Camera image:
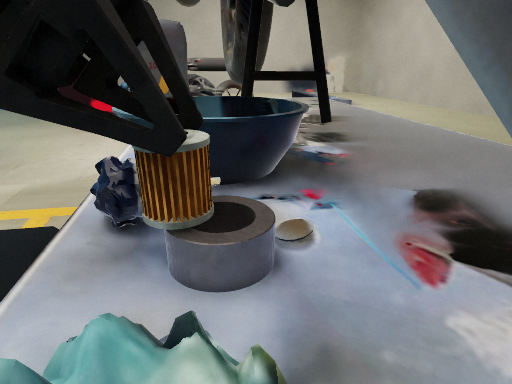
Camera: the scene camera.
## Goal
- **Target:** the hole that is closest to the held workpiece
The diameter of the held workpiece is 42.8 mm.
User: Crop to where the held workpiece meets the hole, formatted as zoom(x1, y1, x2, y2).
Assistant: zoom(10, 10, 300, 300)
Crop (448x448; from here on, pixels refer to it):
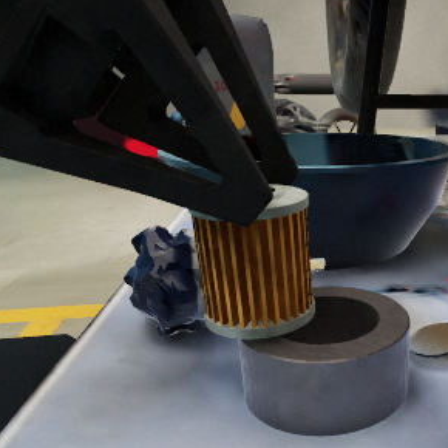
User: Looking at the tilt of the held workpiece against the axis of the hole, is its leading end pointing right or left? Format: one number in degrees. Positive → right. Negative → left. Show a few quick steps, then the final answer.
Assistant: Leading end at (261, 313)
30 mm back along its center line: (253, 242)
If it were straight, that would be at (255, 242)
The difference has a component of 1.1 px left
At about 2.71 px/mm, that's 1.1 / 2.71 = 0.4 mm
Its top leans asin(0.4 / 30) = 1° that way, so its leading end points right
Final answer: 1
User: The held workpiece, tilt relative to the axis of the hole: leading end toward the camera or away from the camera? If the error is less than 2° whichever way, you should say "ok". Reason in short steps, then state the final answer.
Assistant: If it were straight, the held workpiece would be seen about 65° from end-on
It's seen about 65° from end-on
Its top leans 65 - 65 = 0°
Final answer: ok
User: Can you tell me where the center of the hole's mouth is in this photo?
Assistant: (325, 317)
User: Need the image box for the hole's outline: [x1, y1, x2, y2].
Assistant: [269, 296, 379, 344]
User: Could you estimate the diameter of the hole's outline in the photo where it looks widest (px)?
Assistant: 110 px
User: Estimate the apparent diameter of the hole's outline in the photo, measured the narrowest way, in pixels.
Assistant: 48 px
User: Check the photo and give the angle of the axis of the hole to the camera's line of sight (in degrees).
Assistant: 64°
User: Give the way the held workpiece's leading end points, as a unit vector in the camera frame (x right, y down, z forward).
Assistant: [0.00, 0.93, 0.38]
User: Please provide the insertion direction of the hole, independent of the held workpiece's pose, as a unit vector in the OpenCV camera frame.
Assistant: [-0.01, 0.93, 0.37]
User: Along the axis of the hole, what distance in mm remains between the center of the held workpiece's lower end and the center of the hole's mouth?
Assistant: 2.1 mm
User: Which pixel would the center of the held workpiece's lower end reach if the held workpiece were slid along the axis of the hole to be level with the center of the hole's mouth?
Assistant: (261, 318)
